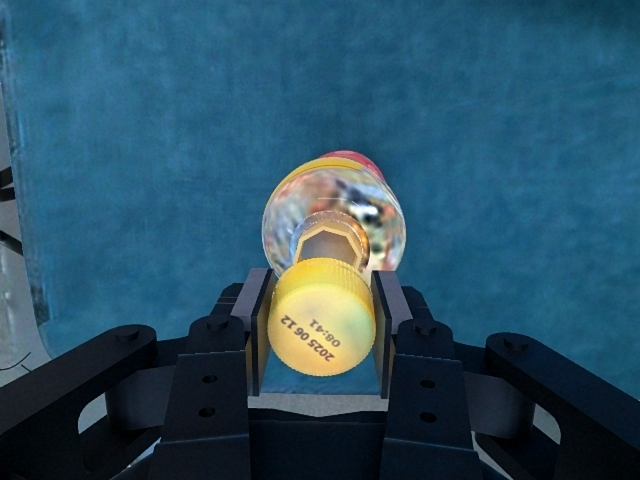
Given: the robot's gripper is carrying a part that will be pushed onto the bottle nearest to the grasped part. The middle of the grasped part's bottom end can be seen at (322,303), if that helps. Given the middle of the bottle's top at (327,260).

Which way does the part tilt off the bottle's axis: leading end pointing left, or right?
Left

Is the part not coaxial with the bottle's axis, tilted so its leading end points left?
Yes

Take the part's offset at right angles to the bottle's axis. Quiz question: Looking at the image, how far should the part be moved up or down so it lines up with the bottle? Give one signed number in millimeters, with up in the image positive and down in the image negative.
+5 mm

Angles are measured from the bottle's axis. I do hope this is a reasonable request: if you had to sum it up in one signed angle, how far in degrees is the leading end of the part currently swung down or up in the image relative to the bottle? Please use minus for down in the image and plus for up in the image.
+12°

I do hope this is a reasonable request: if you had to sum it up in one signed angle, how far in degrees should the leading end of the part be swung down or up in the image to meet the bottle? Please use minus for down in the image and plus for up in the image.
-12°

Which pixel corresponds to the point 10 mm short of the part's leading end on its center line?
(321,320)

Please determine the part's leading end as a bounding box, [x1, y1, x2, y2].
[271, 257, 372, 345]

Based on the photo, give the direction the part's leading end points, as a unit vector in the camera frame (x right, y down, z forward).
[0.02, -0.40, 0.92]

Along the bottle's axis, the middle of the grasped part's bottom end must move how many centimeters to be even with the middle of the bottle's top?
Can't tell exactly from nearly end-on: about 3.1 to 5 cm. A look from the side would help.

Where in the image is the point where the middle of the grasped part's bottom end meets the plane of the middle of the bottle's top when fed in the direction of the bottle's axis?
(328,273)

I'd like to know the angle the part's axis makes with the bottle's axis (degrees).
12
